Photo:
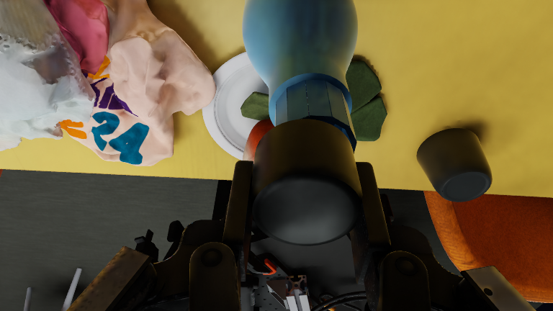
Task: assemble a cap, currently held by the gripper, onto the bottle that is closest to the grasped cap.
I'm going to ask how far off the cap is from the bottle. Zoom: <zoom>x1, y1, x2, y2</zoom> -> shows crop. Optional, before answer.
<zoom>230, 50, 420, 240</zoom>
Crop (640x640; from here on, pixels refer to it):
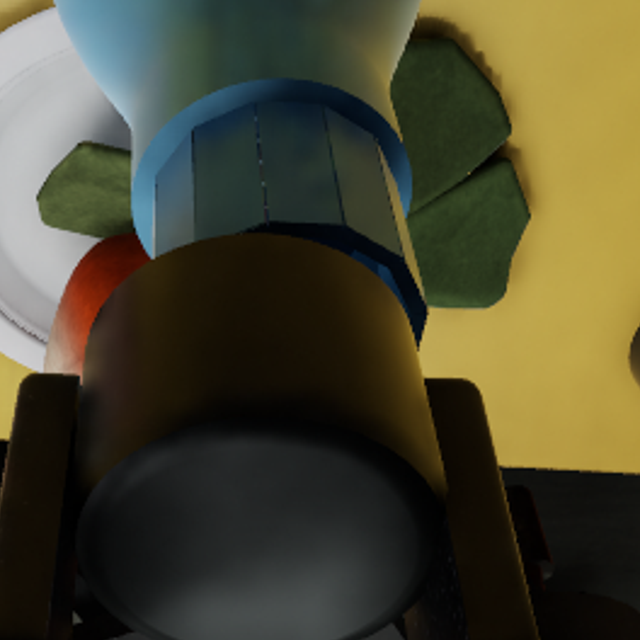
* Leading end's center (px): (248, 368)
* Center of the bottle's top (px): (287, 333)
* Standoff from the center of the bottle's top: 3.6 mm
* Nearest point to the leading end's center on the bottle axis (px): (289, 354)
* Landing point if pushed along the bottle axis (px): (246, 347)
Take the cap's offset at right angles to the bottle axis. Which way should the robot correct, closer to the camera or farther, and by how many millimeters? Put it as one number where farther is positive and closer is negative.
-1.6 mm
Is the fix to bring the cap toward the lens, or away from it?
Toward the lens, 1.6 mm.
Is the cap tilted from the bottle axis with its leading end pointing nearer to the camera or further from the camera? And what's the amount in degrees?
Further, 3.2°
